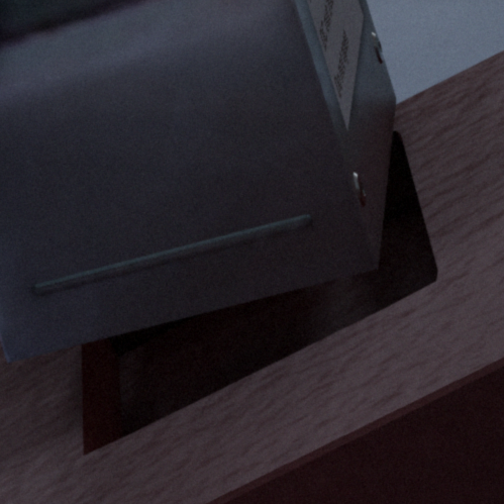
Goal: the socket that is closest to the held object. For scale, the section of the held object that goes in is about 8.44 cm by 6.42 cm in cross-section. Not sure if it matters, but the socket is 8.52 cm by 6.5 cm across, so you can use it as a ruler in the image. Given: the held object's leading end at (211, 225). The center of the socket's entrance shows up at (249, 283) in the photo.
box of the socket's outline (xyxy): [80, 127, 440, 457]
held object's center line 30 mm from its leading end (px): (159, 67)
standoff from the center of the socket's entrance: 10.4 mm
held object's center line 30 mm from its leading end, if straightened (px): (130, 77)
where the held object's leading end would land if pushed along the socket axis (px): (238, 276)
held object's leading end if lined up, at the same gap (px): (221, 233)

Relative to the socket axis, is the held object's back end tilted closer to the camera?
yes

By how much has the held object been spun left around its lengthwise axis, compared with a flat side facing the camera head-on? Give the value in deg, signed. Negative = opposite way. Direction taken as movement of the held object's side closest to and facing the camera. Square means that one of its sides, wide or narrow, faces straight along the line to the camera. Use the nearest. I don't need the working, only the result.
11

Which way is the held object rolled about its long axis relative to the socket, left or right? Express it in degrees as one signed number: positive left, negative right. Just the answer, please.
7

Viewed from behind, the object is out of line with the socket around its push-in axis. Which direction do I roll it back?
Counterclockwise

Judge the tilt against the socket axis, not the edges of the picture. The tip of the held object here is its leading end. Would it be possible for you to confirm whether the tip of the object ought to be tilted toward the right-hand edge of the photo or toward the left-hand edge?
It ought to be tilted toward the right-hand edge.

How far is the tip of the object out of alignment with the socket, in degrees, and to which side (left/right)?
10 degrees, left

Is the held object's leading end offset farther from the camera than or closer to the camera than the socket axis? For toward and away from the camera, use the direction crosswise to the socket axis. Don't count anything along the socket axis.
farther

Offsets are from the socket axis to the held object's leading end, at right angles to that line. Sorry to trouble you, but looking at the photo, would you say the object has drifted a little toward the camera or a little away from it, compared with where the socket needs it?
away
